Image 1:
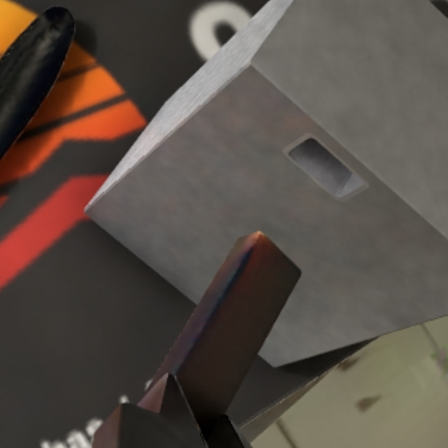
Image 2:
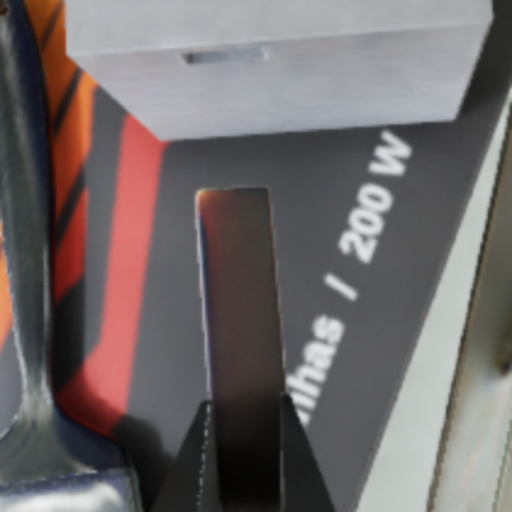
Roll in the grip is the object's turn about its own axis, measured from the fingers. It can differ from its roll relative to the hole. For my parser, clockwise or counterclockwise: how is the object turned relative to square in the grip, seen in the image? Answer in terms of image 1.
clockwise
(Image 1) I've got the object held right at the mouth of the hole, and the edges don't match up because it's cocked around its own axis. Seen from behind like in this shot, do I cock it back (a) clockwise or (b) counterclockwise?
b
